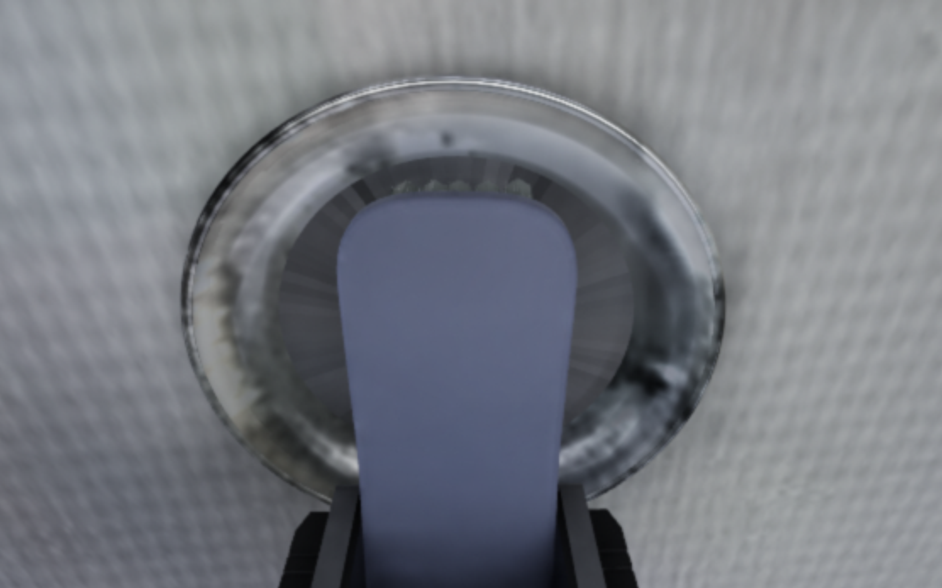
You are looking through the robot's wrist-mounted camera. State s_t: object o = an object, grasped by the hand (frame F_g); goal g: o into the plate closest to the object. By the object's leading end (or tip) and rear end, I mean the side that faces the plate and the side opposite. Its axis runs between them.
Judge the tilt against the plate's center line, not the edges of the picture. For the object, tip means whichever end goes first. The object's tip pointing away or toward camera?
away
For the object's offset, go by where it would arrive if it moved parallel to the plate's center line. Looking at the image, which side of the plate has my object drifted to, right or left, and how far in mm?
Right, 1 mm
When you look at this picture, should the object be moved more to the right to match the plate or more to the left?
left
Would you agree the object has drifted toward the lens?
Yes
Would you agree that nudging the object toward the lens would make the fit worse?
Yes
